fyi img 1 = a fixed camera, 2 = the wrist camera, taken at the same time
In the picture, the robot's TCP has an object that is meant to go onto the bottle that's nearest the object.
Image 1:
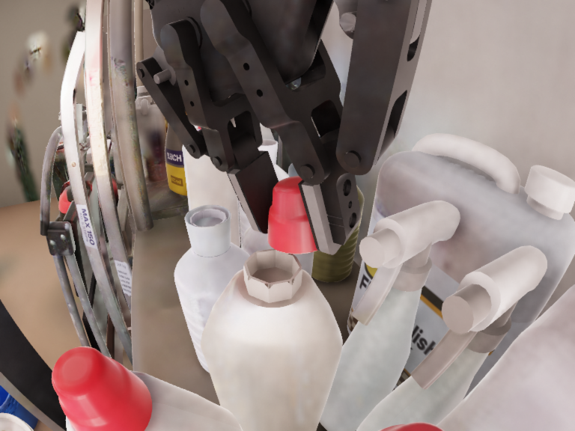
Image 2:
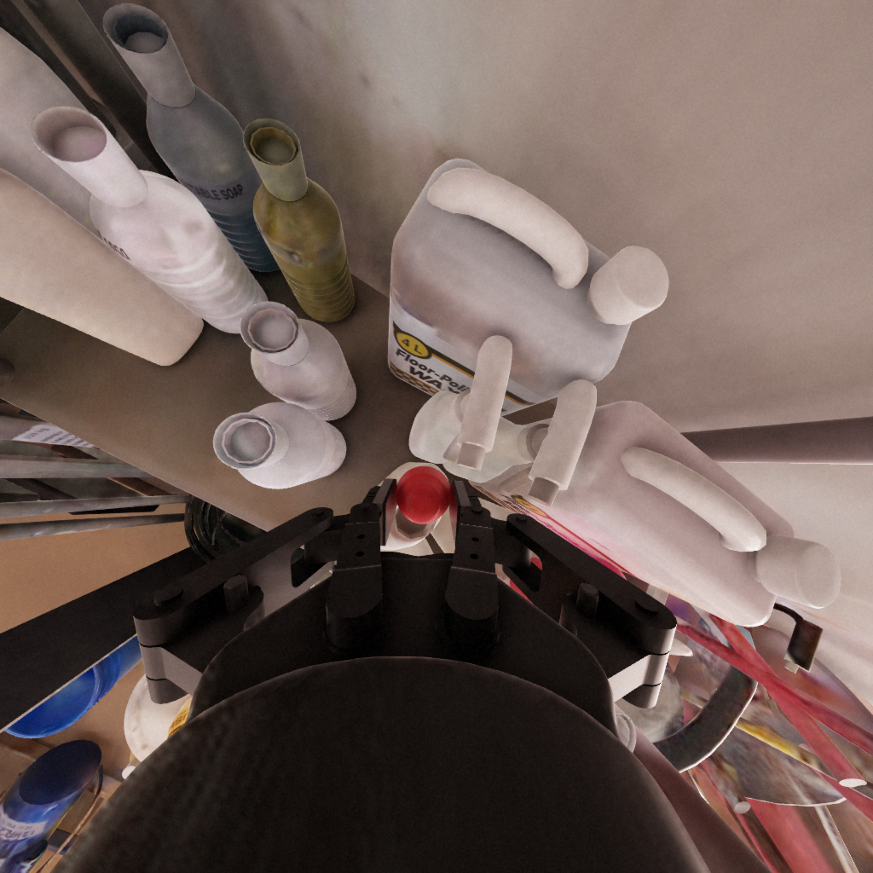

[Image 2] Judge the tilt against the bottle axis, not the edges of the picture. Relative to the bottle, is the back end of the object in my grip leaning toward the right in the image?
No
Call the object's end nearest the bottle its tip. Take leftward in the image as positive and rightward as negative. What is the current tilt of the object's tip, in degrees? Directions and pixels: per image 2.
-10°
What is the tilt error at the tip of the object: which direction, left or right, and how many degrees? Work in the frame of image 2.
Right, 10°
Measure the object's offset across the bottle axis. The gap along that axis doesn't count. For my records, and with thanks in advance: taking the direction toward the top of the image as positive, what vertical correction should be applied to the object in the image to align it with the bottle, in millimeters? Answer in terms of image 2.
-17.7 mm
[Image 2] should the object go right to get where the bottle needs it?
no
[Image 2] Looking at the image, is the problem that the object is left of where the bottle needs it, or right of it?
It's right of it.
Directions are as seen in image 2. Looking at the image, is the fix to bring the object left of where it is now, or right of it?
The fix is to bring it left.
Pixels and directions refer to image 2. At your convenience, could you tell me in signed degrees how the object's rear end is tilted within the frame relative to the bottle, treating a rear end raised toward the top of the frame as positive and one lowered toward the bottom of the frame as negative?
-3°
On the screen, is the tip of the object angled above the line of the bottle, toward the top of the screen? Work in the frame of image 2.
Yes
